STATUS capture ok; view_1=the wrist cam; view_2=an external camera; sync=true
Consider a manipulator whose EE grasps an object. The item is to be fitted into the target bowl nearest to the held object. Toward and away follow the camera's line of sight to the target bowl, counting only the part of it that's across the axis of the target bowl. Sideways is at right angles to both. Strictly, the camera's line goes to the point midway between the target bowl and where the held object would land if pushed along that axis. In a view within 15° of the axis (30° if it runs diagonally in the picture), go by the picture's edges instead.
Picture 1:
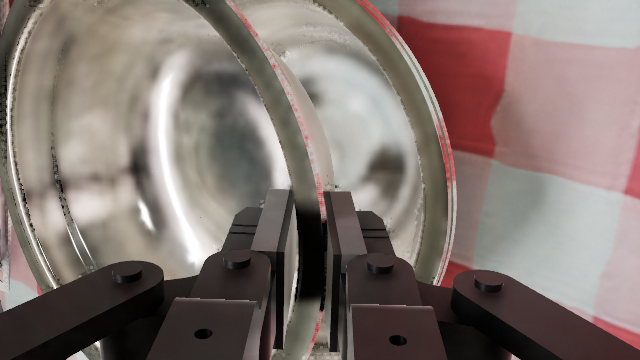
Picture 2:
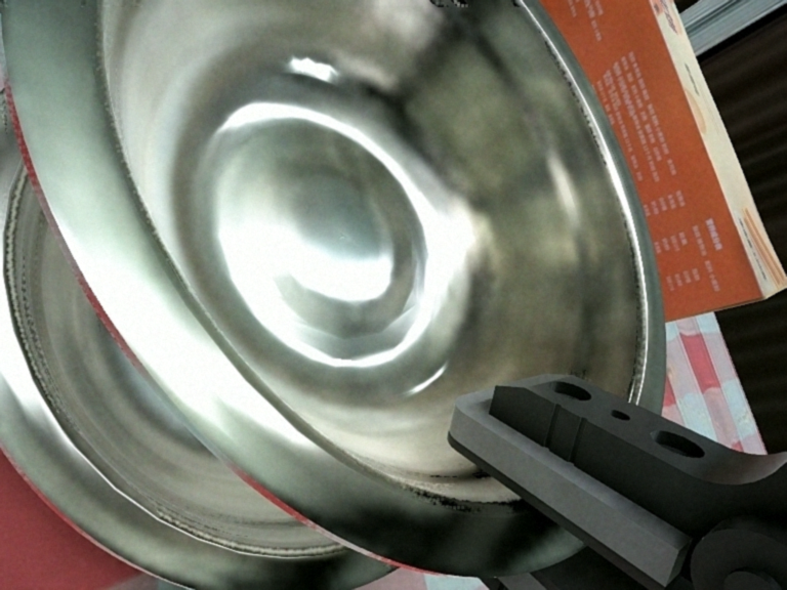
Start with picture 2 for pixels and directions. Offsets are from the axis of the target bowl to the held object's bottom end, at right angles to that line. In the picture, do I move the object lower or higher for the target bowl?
Move it lower in the picture.

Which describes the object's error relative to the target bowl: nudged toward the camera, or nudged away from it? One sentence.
It's nudged away from the camera.
